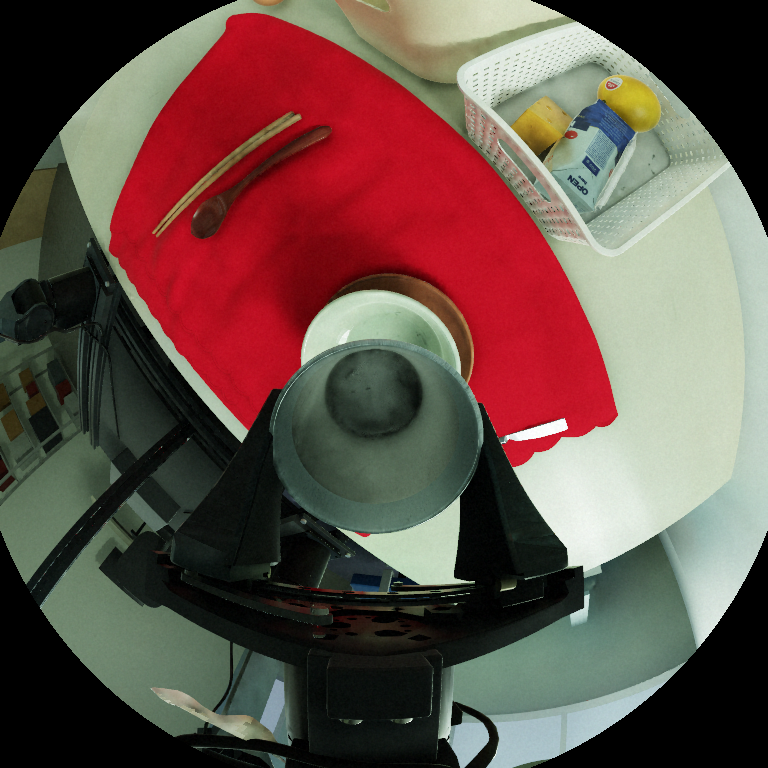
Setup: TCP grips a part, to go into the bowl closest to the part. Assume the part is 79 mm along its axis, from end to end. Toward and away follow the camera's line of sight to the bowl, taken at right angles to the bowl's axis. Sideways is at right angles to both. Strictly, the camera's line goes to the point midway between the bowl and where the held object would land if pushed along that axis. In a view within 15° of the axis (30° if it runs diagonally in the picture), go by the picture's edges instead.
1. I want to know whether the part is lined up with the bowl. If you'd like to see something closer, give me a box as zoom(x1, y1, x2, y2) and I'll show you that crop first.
zoom(290, 240, 640, 590)
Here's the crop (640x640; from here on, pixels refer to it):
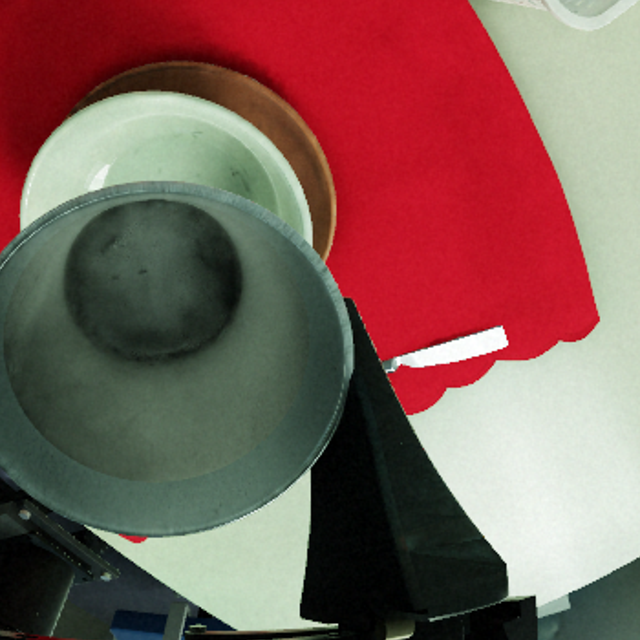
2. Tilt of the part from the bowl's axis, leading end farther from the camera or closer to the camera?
farther
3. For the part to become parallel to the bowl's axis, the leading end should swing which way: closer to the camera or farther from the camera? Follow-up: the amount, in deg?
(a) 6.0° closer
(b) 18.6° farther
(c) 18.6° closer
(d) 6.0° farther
c
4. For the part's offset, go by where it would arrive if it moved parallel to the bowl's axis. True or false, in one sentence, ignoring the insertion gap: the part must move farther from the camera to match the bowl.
True, it must move farther from the camera.
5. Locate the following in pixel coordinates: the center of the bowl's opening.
[157, 245]
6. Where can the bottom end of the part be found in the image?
[153, 281]
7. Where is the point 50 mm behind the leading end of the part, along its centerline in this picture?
[156, 335]
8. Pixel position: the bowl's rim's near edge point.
[221, 116]
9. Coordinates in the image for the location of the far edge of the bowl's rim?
[109, 346]
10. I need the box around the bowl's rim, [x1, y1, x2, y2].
[25, 101, 304, 361]
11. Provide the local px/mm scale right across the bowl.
2.4
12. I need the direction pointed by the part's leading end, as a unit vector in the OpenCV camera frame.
[-0.05, -0.22, 0.97]
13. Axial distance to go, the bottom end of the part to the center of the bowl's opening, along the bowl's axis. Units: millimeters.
45.3 mm
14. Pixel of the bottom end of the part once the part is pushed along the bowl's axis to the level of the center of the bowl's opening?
[177, 229]
